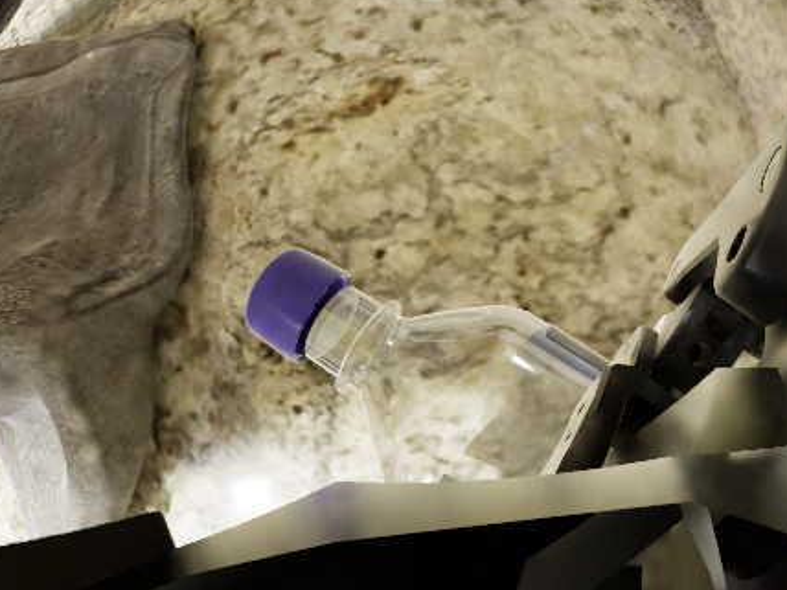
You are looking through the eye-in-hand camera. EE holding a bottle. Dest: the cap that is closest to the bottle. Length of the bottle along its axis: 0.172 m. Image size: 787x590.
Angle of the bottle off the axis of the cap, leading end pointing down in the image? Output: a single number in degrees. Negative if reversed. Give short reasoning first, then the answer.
Leading end at (331, 322)
50 mm back along its center line: (474, 412)
If it were straight, that would be at (475, 406)
The difference has a component of 6.2 px down in the image
At about 3.47 px/mm, that's 6.2 / 3.47 = 1.8 mm
Its rear end leans asin(1.8 / 50) = 2° that way, so its leading end points up in the image
Answer: -2
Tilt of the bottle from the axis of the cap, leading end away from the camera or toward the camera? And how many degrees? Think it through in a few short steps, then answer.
If it were straight, the bottle would be seen about 78° from end-on
It's seen about 71° from end-on
Its rear end leans 78 - 71 = 7° toward the camera, so its leading end points away from the camera
Answer: Away, 7°
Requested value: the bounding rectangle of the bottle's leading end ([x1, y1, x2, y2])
[304, 286, 355, 357]
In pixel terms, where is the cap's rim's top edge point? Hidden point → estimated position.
(347, 277)
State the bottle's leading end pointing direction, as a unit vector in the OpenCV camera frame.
[-0.82, -0.48, 0.32]
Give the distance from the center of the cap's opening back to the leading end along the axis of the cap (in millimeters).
2.4 mm
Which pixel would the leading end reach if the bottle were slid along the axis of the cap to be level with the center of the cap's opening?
(324, 318)
